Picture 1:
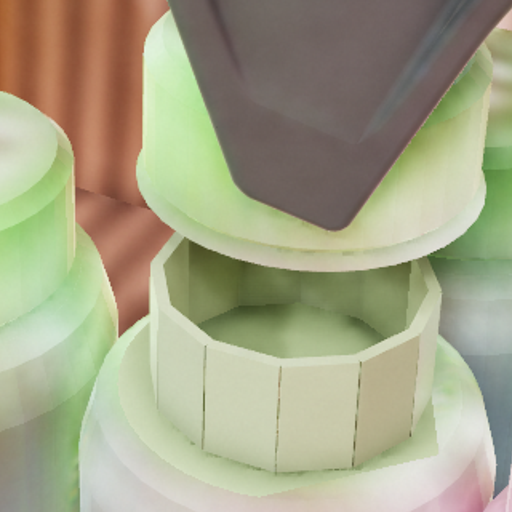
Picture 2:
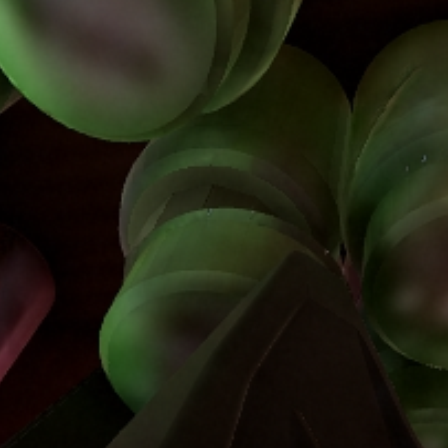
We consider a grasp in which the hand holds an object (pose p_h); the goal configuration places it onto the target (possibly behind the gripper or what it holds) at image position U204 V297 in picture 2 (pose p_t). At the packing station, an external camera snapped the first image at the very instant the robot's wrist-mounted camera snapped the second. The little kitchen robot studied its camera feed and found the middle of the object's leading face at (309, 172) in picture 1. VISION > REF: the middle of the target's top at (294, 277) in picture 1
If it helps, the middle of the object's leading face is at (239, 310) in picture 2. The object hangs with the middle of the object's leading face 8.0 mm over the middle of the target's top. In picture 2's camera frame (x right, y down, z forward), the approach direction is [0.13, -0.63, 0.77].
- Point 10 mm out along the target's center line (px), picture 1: (298, 200)
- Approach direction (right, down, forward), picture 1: [0.00, 0.88, 0.47]
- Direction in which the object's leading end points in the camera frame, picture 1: [0.00, 0.88, 0.47]
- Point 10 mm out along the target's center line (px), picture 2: (191, 332)
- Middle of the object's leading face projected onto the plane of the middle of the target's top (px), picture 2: (247, 282)
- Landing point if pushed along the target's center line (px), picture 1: (306, 232)
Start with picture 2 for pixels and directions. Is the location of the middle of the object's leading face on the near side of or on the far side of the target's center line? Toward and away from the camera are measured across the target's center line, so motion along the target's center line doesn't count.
Near side
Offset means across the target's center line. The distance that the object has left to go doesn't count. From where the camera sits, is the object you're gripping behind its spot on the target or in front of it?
In front
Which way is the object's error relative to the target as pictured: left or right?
Right
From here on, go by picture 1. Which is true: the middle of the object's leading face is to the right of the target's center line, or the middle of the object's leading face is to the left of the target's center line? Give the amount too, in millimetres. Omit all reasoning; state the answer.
Right, 1 mm
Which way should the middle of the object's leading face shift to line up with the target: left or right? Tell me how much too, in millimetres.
Left, 1 mm
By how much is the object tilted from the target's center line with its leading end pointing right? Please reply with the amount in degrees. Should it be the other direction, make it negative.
0
